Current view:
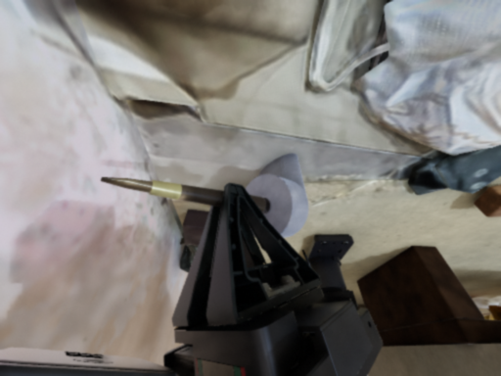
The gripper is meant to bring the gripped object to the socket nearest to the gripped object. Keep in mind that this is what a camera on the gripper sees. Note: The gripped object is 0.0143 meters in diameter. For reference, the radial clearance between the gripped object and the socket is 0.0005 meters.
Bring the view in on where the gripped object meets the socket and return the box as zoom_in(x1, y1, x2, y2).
zoom_in(190, 140, 300, 250)
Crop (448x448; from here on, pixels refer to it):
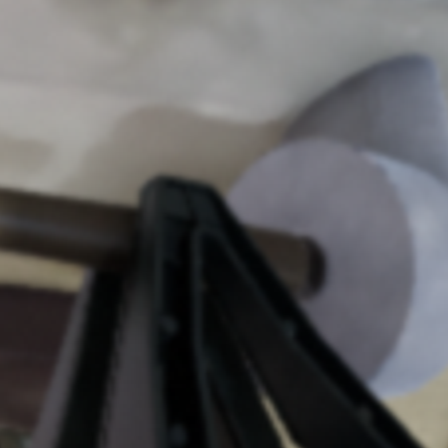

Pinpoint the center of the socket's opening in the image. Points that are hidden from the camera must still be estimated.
(298, 268)

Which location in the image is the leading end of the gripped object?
(287, 266)

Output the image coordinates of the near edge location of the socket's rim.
(325, 271)

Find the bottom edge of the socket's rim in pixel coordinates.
(294, 302)

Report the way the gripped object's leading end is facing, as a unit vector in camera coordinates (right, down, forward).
[0.74, 0.17, 0.65]

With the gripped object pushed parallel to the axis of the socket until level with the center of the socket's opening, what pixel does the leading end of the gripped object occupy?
(317, 269)

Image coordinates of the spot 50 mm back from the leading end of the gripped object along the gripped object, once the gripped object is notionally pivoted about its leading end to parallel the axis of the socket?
(95, 244)

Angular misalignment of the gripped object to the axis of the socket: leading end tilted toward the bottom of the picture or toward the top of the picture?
Down

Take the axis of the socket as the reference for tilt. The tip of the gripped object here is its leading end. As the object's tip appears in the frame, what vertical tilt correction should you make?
Tip tilted up

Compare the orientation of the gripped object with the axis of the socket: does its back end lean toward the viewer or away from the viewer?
Away

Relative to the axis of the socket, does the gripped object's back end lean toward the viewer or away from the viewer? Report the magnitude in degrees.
Away, 7 deg

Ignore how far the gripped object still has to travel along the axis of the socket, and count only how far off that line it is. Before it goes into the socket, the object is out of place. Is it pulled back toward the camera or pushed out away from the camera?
Pulled back
